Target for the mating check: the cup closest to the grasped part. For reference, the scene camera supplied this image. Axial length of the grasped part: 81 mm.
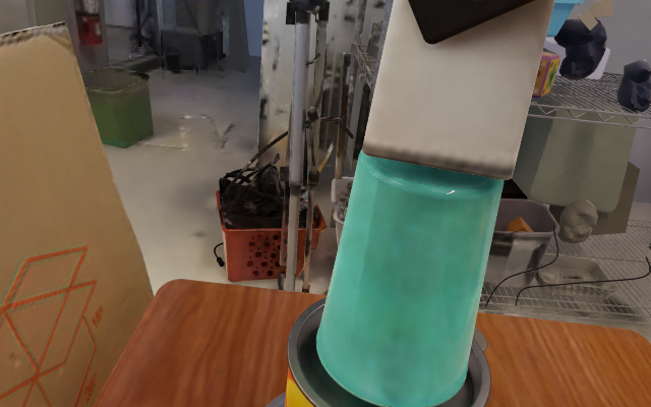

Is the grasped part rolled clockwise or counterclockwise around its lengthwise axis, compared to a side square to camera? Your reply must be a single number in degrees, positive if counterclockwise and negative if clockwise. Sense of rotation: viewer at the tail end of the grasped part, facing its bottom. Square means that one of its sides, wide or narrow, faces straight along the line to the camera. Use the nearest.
+4
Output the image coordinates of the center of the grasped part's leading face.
(435,142)
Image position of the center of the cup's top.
(431,159)
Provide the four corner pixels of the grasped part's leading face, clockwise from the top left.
(377,111), (497,132), (512,183), (360,155)
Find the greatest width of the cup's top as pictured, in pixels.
146
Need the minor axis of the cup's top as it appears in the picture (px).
51
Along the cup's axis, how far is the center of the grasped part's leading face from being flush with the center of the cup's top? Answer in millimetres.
4.7 mm
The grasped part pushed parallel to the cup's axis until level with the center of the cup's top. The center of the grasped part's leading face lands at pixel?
(432,159)
